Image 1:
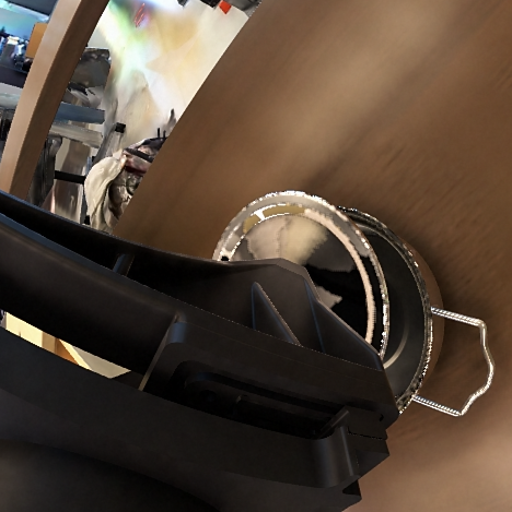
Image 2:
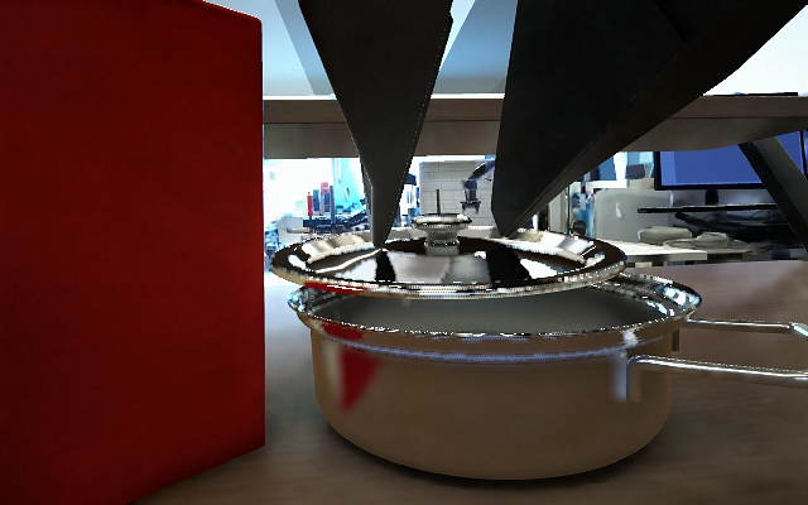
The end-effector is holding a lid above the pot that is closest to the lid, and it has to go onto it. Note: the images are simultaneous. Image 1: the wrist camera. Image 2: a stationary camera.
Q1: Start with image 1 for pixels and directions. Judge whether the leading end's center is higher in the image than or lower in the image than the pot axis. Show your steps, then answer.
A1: Leading end at (285, 307), pot at (319, 325)
Gap along the axis ≈ 6.2 mm
Pushed straight on, it lands at (295, 307)
Its miss has a component of 20.0 px toward the top of the picture
Scale that way ≈ 2.32 px/mm
Offset = 20.0 / 2.32 = 8.6 mm
So: higher
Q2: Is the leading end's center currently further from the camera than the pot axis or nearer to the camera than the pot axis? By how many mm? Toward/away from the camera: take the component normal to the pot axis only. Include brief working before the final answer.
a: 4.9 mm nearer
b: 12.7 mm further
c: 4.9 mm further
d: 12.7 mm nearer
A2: Image 1: leading end at (285, 307), pot at (319, 325)
Image 2: leading end at (441, 258), pot at (477, 284)
Let g be the gap along the axis, d the offset away from image 1's camera, and s the offset downward in image 1
s ≈ -8.6 mm
In image 1 it looks 13.5 mm out along the axis: 0.63 g + 0.77 d + 0.03 s = 13.5
In image 2 it looks 7.9 mm out along the axis: 0.99 g + 0.03 d - 0.15 s = 7.9
Solving: g = 6.3 mm, d = 12.7 mm
So: b
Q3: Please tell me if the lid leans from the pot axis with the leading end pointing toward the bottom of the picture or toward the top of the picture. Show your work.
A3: Leading end at (285, 307)
10 mm back along its center line: (269, 310)
If it were straight, that would be at (268, 308)
The difference has a component of 2.1 px toward the bottom of the picture
At about 2.43 px/mm, that's 2.1 / 2.43 = 0.9 mm
Its back end leans asin(0.9 / 10) = 5° that way, so its leading end points toward the top of the picture
So: up
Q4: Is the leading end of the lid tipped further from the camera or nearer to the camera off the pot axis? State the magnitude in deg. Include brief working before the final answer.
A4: Leading end at (285, 307)
10 mm back along its center line: (269, 310)
If it were straight, that would be at (268, 308)
The difference has a component of 0.8 px nearer to the camera
At about 1.71 px/mm, that's 0.8 / 1.71 = 0.5 mm
Its back end leans asin(0.5 / 10) = 3° that way, so its leading end points further from the camera
So: 3 degrees further
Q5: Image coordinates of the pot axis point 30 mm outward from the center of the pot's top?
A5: (267, 330)
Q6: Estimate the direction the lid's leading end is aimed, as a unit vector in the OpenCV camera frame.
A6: [0.63, 0.09, 0.77]
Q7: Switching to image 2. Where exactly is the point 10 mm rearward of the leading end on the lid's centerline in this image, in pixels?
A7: (441, 225)
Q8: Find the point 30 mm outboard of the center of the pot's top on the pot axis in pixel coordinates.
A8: (475, 172)
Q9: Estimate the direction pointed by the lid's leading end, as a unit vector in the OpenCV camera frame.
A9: [0.02, 0.98, 0.18]
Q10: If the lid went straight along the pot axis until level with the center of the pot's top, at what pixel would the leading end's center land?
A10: (442, 279)
